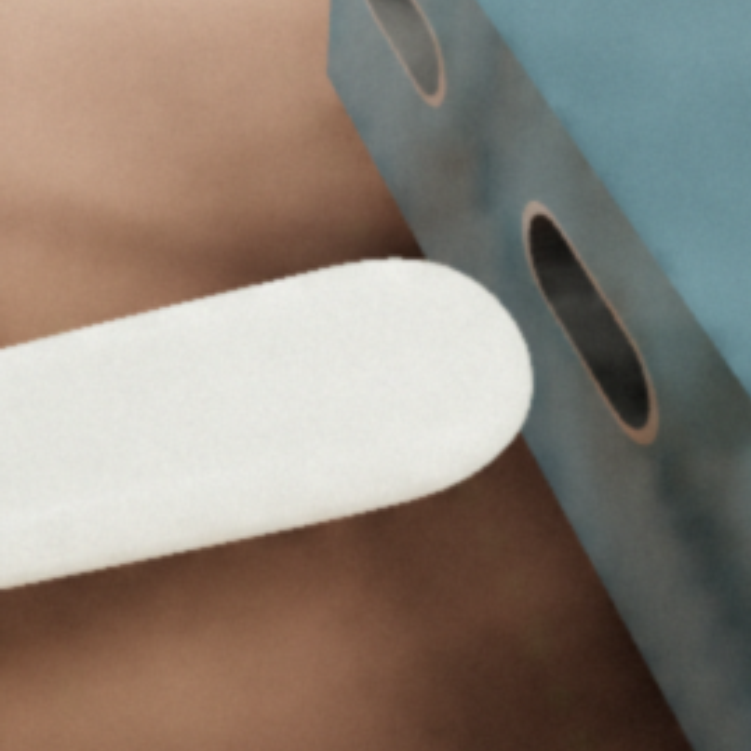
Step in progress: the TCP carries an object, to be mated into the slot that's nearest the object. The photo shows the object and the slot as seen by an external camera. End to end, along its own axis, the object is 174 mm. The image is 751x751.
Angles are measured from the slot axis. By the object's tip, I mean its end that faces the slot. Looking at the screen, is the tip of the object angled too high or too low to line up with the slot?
Too low
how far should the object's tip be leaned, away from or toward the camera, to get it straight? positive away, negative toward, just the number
+4°
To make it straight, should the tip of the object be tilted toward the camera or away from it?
The tip should be tilted 4° away from the camera.
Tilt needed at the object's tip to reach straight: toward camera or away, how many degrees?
Away, 4°
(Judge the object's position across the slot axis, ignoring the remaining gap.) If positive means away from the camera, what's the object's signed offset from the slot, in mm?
-4.8 mm
